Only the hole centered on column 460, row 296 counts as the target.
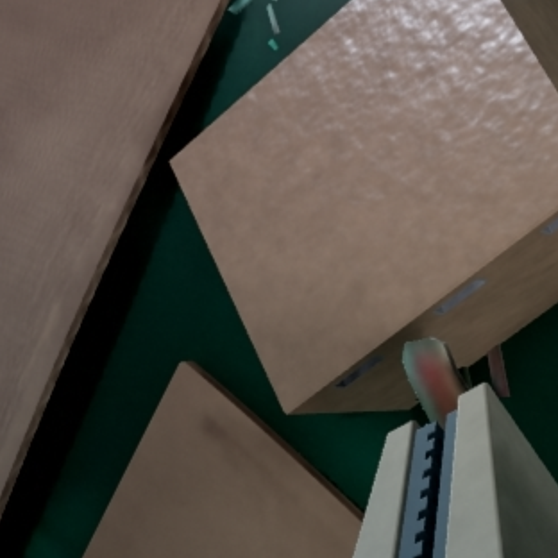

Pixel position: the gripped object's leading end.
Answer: [414, 338]

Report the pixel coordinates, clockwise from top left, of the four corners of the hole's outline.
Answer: [434, 311], [475, 280], [486, 281], [445, 312]

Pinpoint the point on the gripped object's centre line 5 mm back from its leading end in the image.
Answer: [431, 370]

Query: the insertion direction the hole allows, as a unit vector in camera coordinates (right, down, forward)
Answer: [-0.46, -0.80, 0.38]

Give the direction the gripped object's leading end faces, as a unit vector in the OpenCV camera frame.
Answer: [-0.49, -0.84, 0.25]

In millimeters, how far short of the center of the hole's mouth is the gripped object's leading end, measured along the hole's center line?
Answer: 3.3 mm

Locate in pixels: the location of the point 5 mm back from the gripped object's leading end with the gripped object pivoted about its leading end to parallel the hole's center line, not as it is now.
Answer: [430, 369]

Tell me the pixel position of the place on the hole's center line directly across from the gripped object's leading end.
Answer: [470, 316]

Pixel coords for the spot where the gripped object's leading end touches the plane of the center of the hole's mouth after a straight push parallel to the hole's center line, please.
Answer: [403, 318]

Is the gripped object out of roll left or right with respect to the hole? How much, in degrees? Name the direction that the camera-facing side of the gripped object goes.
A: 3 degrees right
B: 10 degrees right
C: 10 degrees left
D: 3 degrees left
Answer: B

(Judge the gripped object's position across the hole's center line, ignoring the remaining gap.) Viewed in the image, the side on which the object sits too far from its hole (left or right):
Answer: Left

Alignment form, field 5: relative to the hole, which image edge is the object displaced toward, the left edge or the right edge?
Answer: Left edge

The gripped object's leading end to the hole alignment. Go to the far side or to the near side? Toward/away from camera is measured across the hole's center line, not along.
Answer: far side
